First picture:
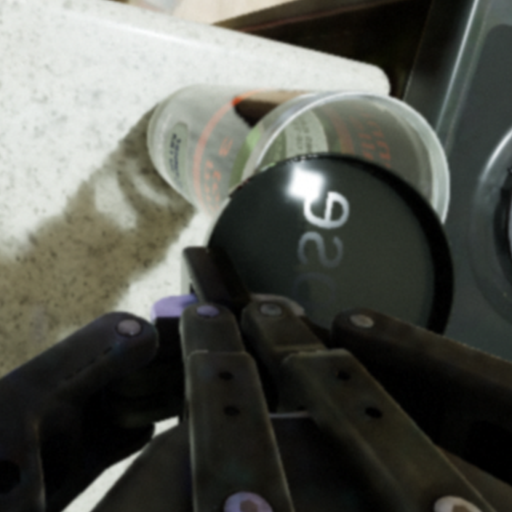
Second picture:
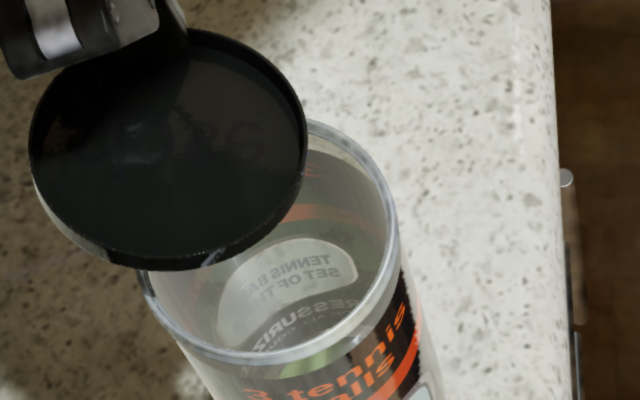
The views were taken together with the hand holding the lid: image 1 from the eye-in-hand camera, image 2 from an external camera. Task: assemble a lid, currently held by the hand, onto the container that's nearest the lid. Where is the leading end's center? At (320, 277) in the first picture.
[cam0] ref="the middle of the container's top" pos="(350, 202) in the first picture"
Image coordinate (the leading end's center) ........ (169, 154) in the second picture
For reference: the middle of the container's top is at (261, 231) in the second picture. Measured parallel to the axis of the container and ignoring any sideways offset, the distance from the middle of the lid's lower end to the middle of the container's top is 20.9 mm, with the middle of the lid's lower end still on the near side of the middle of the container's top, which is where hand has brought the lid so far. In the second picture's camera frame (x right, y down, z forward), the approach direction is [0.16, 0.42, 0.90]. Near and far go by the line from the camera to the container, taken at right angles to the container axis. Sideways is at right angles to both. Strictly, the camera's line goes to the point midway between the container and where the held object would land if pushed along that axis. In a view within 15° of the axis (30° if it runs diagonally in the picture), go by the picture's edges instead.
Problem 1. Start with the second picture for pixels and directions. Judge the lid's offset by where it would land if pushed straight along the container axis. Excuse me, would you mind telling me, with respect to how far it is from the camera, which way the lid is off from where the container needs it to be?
Too far from the camera

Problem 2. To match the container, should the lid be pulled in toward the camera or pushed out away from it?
Pulled in

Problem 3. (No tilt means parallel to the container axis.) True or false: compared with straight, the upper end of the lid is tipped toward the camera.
False

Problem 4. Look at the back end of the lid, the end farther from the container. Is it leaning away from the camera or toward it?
Away

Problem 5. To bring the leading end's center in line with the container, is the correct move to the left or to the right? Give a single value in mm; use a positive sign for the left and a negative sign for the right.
-13.4

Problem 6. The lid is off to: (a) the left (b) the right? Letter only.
a

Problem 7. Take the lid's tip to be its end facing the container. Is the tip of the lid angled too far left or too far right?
Too far left

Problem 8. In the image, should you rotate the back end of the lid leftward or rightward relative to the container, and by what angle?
Leftward, 12.6°
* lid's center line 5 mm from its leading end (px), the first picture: (326, 280)
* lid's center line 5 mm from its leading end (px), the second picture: (168, 144)
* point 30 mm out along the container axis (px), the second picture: (240, 186)
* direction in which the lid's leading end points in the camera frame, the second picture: [-0.02, 0.53, 0.85]
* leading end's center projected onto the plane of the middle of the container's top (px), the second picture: (186, 185)
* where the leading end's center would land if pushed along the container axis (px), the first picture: (291, 256)

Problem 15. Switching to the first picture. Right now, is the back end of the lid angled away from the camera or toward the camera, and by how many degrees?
Toward the camera, 10.2 degrees

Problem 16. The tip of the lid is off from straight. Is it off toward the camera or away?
away
